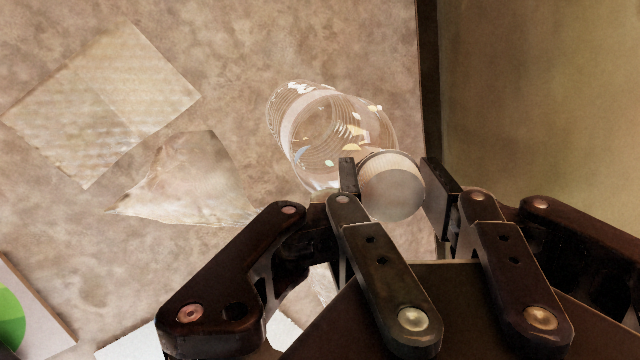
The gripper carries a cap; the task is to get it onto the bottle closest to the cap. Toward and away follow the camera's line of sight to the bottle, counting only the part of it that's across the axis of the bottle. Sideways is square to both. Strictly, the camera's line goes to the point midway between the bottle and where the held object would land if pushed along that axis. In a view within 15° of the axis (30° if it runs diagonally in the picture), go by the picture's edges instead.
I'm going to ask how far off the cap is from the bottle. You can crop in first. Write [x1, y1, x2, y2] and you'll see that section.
[330, 100, 450, 220]
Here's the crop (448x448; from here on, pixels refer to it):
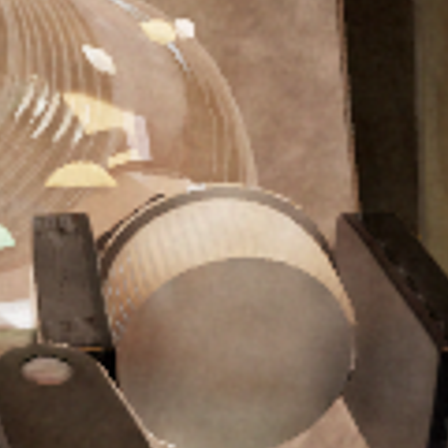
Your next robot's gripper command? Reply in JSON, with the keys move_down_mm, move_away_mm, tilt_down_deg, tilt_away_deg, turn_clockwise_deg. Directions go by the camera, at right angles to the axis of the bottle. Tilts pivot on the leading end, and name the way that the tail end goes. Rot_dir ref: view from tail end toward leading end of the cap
{"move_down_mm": 2.1, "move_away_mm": -1.7, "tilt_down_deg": -16, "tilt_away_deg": 5, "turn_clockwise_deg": 0}
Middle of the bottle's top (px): [170, 283]
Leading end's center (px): [212, 296]
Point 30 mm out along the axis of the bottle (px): [277, 371]
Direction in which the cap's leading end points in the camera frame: [0.00, -0.48, 0.88]
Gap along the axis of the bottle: 7.0 mm
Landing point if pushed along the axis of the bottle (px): [189, 278]
